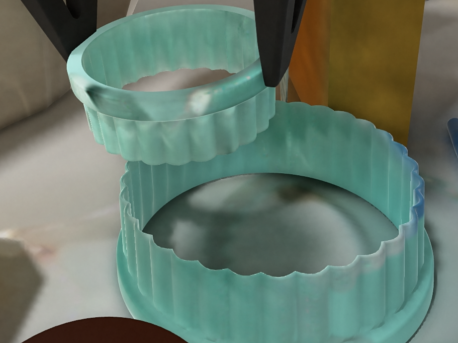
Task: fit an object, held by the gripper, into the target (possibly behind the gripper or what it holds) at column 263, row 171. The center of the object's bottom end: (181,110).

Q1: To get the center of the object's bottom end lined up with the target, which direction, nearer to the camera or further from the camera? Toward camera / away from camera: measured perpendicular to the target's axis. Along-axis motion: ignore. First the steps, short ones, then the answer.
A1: Leading end at (181,110), target at (263,171)
Gap along the axis ≈ 1.6 mm
Pushed straight in, it lands at (181,114)
Its miss has a component of 62.6 px further from the camera
Scale that way ≈ 1.82 px/mm
Offset = 62.6 / 1.82 = 34.4 mm
So: nearer
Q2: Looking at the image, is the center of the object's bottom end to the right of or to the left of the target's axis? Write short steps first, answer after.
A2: Leading end at (181,110), target at (263,171)
Gap along the axis ≈ 1.6 mm
Pushed straight in, it lands at (181,114)
Its miss has a component of 75.6 px to the left
Scale that way ≈ 3.26 px/mm
Offset = 75.6 / 3.26 = 23.2 mm
So: left
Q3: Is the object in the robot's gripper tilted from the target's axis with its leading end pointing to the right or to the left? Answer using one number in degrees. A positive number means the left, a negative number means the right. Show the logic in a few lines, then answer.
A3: Leading end at (181,110)
20 mm back along its center line: (174,56)
If it were straight, that would be at (174,56)
The difference has a component of 0.1 px to the left
At about 3.14 px/mm, that's 0.1 / 3.14 = 0.0 mm
Its tail end leans asin(0.0 / 20) = 0° that way
So: 0
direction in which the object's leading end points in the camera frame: [0.14, 0.84, 0.52]
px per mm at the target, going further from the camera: 2.2
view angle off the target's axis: 52 degrees
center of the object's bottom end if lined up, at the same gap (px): (262,166)
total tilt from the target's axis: 0 degrees
